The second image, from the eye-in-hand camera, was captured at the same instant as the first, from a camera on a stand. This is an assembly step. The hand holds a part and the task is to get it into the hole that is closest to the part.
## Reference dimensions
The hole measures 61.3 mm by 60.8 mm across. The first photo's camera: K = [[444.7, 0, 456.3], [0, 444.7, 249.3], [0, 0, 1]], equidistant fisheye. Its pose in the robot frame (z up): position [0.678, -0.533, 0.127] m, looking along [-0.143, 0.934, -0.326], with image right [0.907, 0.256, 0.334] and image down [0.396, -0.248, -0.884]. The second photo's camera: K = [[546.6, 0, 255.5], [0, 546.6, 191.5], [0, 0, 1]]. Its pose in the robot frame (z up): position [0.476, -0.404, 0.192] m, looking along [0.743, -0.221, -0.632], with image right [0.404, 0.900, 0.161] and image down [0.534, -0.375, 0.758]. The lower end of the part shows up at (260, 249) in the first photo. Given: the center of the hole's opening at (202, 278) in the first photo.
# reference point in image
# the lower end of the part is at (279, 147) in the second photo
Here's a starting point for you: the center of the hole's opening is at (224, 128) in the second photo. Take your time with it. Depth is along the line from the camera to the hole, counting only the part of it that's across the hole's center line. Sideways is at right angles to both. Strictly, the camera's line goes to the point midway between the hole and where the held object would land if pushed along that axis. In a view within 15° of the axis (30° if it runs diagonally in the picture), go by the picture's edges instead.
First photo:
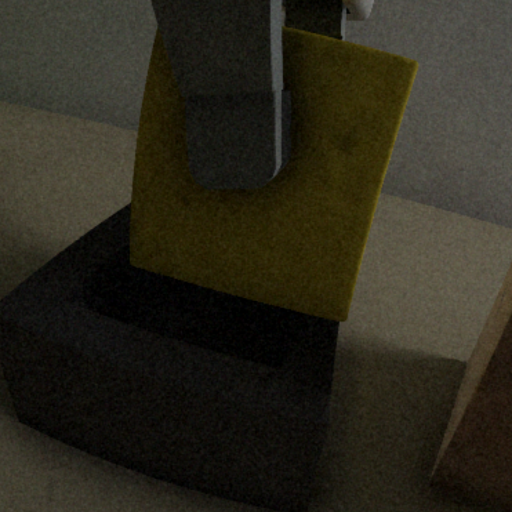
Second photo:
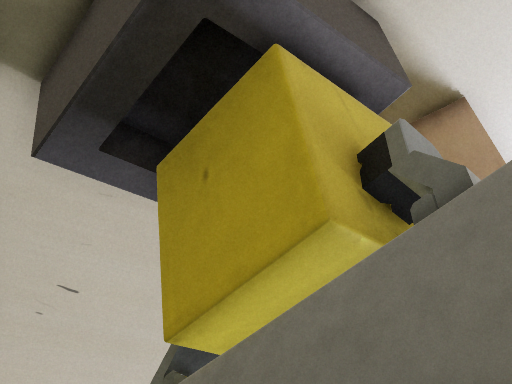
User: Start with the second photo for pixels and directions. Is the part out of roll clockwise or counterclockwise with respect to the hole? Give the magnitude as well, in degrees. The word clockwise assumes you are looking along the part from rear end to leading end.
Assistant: 1° clockwise
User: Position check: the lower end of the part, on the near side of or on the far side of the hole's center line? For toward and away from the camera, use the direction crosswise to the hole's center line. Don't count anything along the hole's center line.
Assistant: far side
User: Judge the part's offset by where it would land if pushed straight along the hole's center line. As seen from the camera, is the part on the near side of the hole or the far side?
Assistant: far
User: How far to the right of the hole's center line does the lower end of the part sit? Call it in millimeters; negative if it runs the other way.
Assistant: +16.8
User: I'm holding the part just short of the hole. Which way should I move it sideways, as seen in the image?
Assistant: Left.
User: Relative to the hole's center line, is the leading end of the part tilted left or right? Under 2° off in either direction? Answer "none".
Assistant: none
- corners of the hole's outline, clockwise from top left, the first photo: (63, 300), (157, 218), (312, 261), (280, 368)
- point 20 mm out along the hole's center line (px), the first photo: (209, 215)
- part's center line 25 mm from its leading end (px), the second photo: (294, 204)
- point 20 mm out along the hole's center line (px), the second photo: (232, 171)
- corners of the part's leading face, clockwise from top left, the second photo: (275, 40), (401, 129), (282, 223), (155, 165)
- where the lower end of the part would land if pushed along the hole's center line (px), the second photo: (274, 128)
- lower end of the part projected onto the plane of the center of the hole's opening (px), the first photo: (256, 276)
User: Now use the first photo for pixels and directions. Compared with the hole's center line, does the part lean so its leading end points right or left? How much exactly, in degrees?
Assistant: 1° right
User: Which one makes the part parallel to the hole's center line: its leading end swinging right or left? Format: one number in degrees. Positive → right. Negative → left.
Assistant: -1
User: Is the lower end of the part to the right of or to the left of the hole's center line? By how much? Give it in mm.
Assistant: 16.7 mm right
